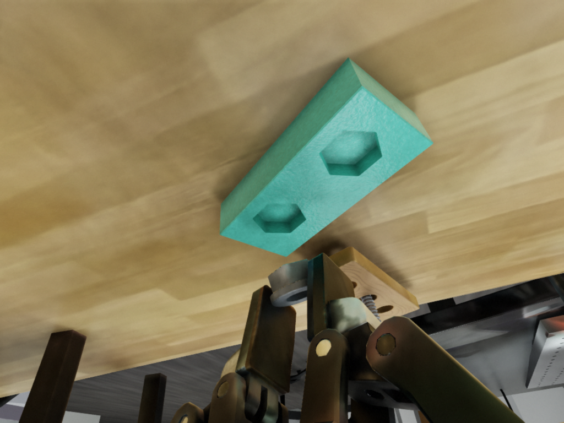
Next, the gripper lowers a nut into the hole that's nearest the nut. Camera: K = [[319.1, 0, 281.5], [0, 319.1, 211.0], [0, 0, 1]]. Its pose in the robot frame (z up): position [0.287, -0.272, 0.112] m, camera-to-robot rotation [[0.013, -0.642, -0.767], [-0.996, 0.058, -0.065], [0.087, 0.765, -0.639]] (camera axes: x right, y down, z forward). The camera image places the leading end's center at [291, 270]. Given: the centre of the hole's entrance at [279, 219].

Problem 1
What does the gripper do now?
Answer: Swing the nut's tail end 12° left and 11° towards the camera, pivoting on its leading end. Shift the nut 2.5 mm left and 5.7 mm towards the camera. Then slide it straight in.
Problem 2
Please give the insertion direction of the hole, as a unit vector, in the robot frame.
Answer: [0.00, 0.00, -1.00]
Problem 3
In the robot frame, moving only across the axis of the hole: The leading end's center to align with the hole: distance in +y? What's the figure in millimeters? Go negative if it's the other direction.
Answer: 3.0
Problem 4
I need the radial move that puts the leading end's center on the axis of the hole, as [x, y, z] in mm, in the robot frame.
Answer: [5.5, 3.0, 0.0]
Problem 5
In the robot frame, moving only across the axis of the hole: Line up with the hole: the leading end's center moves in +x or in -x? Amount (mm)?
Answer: +x, 5.5 mm
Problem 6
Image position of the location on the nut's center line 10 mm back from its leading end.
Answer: [298, 292]
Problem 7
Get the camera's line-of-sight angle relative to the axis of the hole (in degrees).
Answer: 52°
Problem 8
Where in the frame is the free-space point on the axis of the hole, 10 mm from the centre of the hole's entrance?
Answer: [281, 236]
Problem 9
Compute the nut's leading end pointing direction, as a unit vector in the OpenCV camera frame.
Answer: [-0.30, -0.83, 0.48]
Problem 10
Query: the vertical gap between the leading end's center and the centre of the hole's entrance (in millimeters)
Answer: 23.9 mm
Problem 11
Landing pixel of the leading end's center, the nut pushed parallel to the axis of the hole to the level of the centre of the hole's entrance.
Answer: [285, 225]
